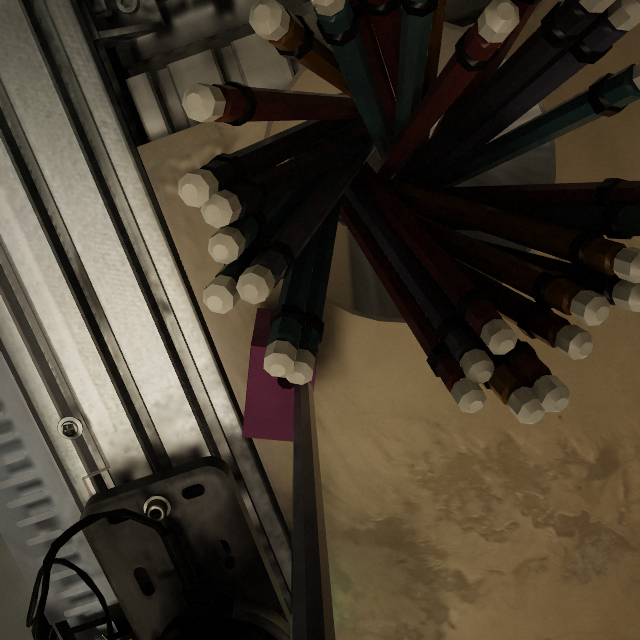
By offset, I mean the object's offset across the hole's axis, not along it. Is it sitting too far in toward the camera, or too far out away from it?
Too far in toward the camera
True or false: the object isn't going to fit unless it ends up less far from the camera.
False
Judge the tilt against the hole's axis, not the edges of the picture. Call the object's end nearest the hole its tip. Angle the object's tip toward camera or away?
toward
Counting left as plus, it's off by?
-5.8 mm
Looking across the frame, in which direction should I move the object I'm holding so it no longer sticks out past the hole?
To the left.
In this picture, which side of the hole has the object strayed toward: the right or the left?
It has strayed toward the right.
